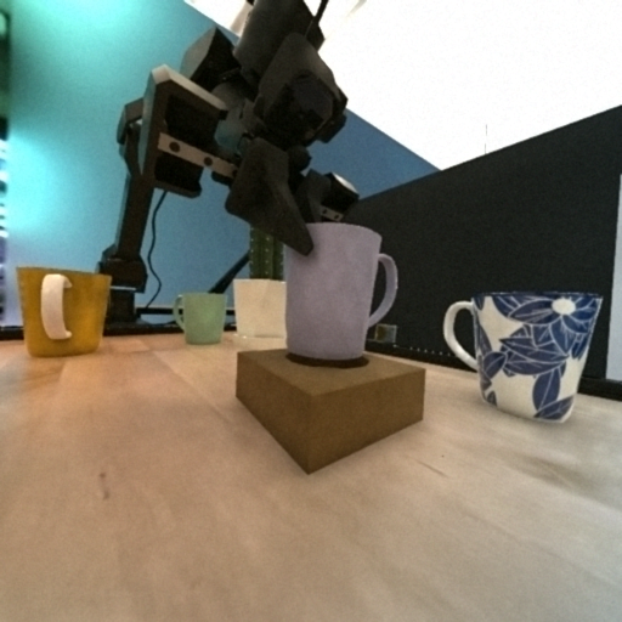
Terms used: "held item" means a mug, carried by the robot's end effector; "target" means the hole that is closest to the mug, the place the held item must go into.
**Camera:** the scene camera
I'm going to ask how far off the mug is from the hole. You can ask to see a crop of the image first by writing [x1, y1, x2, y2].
[220, 190, 420, 390]
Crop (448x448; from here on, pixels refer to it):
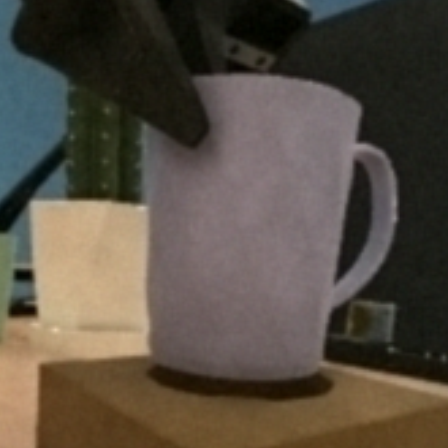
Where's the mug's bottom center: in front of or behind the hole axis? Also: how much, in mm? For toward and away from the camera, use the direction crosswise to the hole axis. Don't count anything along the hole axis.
Hard to tell from this view: probably between 11.0 mm in front and 10.0 mm behind. I'd look again from closer, or from another side.
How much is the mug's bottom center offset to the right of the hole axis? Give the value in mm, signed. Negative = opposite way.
-3.0
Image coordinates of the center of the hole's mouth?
(239, 375)
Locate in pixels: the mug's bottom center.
(233, 358)
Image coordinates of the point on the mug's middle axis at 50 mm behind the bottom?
(241, 236)
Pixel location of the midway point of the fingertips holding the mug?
(211, 146)
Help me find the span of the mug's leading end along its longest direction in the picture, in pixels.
169 px
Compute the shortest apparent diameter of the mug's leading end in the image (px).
34 px
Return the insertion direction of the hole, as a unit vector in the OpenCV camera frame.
[-0.05, 1.00, 0.02]
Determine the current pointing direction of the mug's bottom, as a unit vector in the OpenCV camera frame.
[-0.07, 1.00, 0.03]
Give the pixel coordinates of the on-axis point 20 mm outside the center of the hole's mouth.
(242, 325)
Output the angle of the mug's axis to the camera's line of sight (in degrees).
79°
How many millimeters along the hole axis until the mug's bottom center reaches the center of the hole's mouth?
5.2 mm
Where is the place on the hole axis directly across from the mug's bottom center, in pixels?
(240, 362)
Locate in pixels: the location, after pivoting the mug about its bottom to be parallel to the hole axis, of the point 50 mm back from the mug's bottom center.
(239, 236)
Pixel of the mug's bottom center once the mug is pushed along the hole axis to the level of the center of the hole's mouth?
(232, 371)
